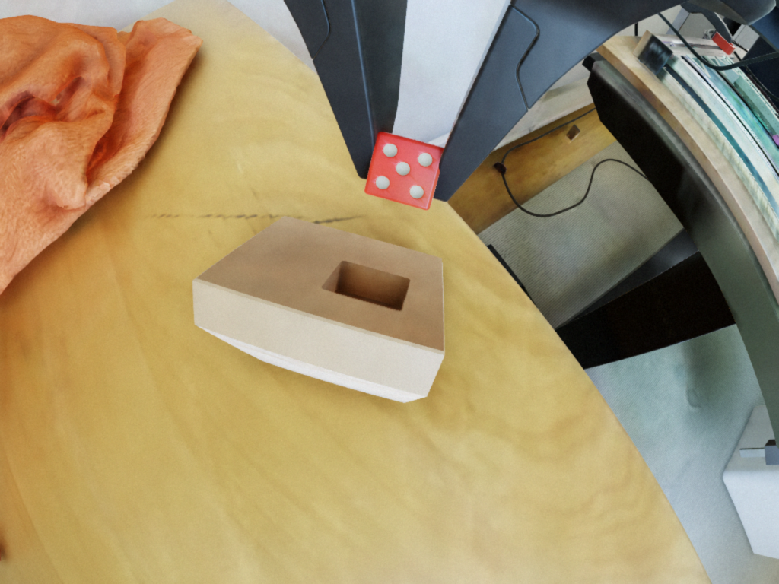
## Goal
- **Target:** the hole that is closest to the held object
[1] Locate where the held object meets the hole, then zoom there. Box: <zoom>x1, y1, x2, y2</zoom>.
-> <zoom>230, 80, 530, 380</zoom>
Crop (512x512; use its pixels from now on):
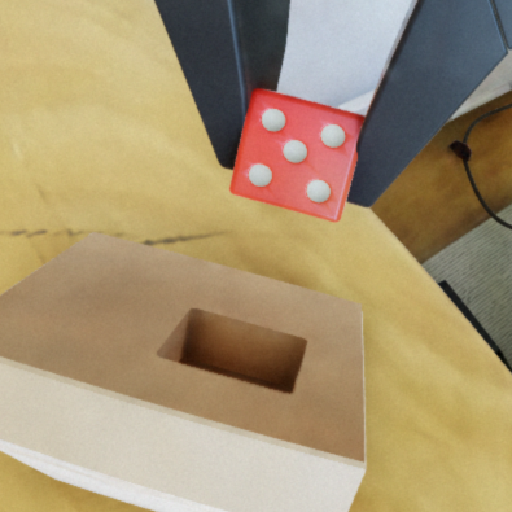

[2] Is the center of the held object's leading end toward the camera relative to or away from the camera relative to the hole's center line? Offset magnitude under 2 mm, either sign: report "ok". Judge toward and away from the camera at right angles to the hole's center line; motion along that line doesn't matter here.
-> Away

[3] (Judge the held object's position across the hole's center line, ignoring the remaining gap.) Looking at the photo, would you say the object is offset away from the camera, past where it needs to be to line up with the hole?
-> Yes

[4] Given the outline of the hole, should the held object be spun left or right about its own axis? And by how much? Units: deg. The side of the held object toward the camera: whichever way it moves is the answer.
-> Right, 1°

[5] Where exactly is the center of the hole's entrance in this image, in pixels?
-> [237, 346]

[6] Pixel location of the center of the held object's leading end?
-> [290, 201]

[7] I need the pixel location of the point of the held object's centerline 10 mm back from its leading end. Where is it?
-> [308, 134]

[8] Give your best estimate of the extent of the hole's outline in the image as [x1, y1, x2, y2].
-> [154, 306, 307, 396]

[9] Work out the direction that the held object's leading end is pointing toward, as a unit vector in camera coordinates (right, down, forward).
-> [-0.24, 0.87, 0.43]

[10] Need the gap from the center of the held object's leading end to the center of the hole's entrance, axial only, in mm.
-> 19.5 mm

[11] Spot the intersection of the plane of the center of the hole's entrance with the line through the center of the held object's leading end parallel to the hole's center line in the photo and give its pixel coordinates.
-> [258, 321]
